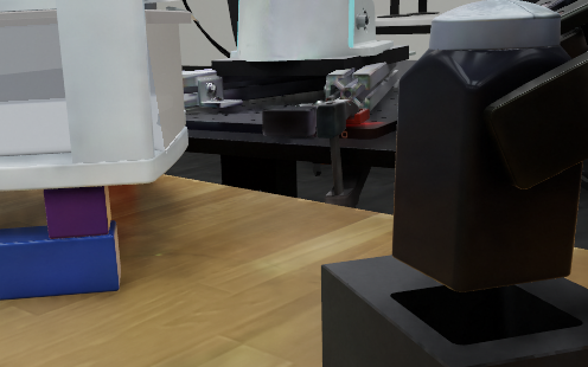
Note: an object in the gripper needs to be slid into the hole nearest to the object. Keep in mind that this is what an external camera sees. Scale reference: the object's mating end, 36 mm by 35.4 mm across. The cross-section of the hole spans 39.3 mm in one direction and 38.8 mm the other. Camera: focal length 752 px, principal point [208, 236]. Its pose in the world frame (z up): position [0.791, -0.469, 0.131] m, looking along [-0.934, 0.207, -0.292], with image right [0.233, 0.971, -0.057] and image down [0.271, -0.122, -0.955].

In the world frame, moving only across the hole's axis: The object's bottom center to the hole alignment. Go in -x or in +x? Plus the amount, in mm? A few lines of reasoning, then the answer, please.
Move right ≈ 1.7 mm, along [0.55, 0.84, 0.00]
Move away from the camera ≈ 0.2 mm, along [-0.84, 0.55, 0.00]
x: 1.7 × 0.55 + 0.2 × -0.84 = 0.8 mm
Answer: +x, 0.8 mm

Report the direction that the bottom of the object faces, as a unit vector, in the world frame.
[0.02, -0.02, -1.00]

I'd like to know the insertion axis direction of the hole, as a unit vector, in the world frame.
[0.00, 0.00, -1.00]

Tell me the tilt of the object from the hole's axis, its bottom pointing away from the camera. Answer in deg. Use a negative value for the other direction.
-1

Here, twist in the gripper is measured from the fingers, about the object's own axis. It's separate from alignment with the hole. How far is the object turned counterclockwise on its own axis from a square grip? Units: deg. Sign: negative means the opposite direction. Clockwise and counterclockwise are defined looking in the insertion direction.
13

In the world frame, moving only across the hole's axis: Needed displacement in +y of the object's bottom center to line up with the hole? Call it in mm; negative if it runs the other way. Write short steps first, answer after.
Move right ≈ 1.7 mm, along [0.55, 0.84, 0.00]
Move away from the camera ≈ 0.2 mm, along [-0.84, 0.55, 0.00]
y: 1.7 × 0.84 + 0.2 × 0.55 = 1.5 mm
Answer: 1.5

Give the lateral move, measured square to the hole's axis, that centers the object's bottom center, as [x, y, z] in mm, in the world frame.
[0.8, 1.5, 0.0]

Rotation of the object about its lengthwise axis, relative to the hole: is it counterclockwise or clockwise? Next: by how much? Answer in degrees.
counterclockwise, 3°
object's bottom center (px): [476, 265]
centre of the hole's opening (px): [480, 308]
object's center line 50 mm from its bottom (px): [487, 84]
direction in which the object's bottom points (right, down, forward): [0.04, 0.96, 0.27]
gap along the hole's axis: 12.7 mm
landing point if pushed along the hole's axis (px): [474, 307]
